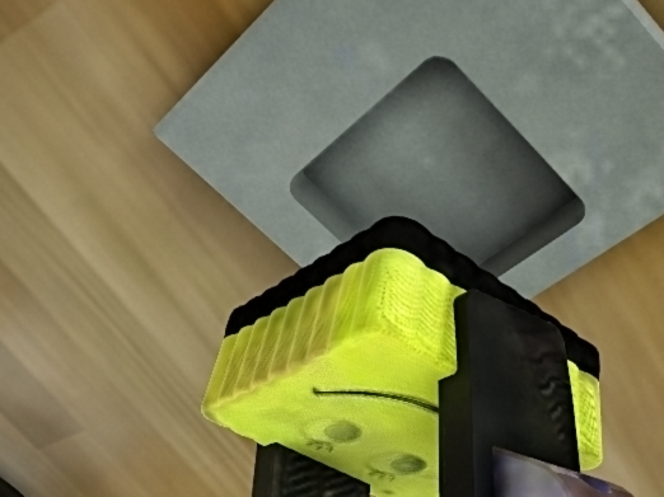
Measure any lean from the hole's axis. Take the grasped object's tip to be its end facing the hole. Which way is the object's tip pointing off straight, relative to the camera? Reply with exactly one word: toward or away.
toward
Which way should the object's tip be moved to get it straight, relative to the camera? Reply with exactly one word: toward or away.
away
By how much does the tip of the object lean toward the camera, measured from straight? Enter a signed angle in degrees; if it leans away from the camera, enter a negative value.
20°
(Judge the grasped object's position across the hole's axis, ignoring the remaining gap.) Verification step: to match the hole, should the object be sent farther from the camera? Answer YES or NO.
YES
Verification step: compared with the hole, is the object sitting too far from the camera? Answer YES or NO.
NO
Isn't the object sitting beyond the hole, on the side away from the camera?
No
